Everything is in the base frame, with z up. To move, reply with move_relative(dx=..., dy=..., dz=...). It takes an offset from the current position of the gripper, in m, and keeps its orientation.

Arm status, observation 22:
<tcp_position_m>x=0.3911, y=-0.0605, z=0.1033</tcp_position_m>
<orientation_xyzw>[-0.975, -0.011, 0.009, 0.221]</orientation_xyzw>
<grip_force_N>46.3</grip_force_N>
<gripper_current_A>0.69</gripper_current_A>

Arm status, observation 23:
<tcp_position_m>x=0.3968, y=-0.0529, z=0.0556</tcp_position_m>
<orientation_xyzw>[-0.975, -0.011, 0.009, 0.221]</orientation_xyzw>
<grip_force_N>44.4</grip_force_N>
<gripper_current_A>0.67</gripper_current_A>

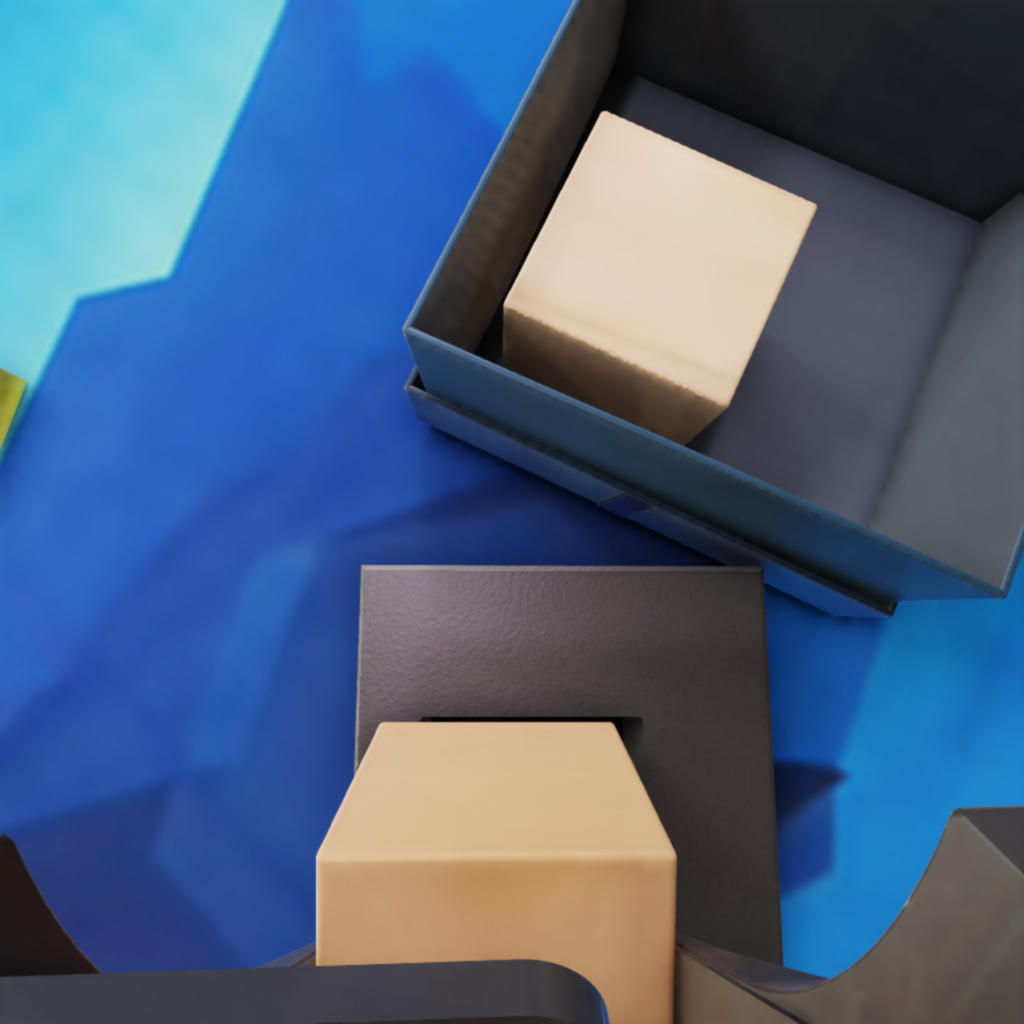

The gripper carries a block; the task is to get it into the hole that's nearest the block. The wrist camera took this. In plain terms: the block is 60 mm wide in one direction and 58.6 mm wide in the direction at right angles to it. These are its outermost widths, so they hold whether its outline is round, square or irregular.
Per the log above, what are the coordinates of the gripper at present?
x=0.3968, y=-0.0529, z=0.0556

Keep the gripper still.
move_relative(dx=0.0000, dy=0.0000, dz=0.0000)

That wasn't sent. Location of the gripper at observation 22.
x=0.3911, y=-0.0605, z=0.1033
